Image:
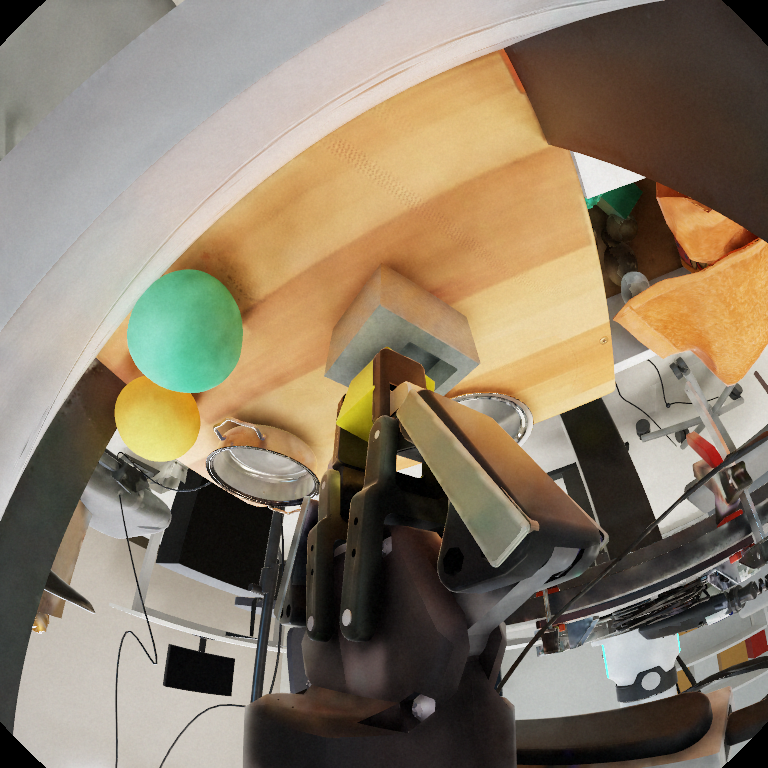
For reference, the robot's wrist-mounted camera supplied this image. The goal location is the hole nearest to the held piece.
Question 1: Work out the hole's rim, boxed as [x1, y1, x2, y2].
[372, 341, 458, 403]

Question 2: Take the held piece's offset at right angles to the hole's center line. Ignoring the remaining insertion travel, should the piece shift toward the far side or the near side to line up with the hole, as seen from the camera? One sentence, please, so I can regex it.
It should shift toward the far side.

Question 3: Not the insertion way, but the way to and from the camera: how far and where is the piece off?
4.6 mm too close to the camera

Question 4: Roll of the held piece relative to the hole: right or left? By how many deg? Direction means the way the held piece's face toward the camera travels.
right, 3°

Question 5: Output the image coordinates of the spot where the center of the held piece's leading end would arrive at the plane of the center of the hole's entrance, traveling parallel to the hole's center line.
(392,369)

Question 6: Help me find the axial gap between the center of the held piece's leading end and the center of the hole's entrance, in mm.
8.2 mm

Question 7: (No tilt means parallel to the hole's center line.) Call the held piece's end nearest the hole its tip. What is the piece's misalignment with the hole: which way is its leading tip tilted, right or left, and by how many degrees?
Right, 9 degrees

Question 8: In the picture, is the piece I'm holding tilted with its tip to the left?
No

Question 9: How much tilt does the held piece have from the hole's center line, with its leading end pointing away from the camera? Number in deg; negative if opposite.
6

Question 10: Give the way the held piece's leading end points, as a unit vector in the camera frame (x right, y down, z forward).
[0.16, -0.63, 0.76]

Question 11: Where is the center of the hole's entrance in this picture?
(415,375)

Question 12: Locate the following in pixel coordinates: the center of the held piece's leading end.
(392,381)

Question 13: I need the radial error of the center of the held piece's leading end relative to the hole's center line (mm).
12.2 mm
